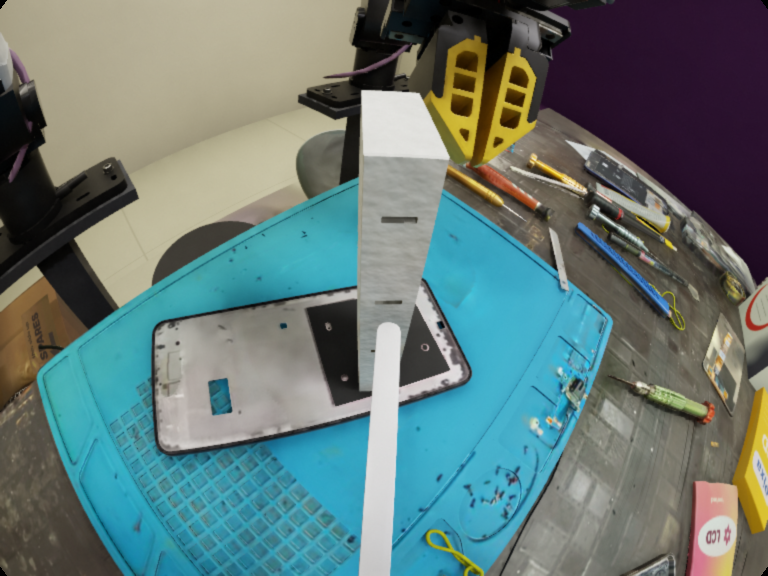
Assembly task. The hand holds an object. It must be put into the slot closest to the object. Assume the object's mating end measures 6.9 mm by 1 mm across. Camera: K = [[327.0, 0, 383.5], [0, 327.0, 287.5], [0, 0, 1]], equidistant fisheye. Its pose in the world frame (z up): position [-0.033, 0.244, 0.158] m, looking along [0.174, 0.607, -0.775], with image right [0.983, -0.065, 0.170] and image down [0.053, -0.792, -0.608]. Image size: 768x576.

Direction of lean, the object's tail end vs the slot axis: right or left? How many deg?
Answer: 7° left
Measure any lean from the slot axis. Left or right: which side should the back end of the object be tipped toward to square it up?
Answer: Right
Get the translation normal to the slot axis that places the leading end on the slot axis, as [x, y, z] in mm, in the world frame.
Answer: [-0.6, 0.0, 3.7]
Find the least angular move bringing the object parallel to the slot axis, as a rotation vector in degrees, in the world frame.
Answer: [-3, 0, 6]
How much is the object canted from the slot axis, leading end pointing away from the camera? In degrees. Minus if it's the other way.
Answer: -1
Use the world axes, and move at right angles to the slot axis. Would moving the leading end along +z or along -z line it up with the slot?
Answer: +z
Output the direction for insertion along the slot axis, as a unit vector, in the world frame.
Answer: [0.00, 1.00, 0.00]
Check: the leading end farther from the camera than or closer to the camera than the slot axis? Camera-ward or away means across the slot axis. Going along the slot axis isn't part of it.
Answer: Farther
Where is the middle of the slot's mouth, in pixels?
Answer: [388, 302]
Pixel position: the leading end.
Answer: [389, 322]
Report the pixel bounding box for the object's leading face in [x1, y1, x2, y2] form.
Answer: [378, 321, 399, 324]
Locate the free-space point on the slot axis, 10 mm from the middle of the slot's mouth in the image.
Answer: [391, 333]
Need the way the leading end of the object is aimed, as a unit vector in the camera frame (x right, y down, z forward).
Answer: [0.05, -0.81, 0.58]
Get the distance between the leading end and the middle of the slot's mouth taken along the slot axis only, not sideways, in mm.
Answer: 4
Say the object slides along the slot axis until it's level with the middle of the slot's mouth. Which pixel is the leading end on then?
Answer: [388, 309]
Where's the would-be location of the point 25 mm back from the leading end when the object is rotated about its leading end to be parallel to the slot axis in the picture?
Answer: [396, 407]
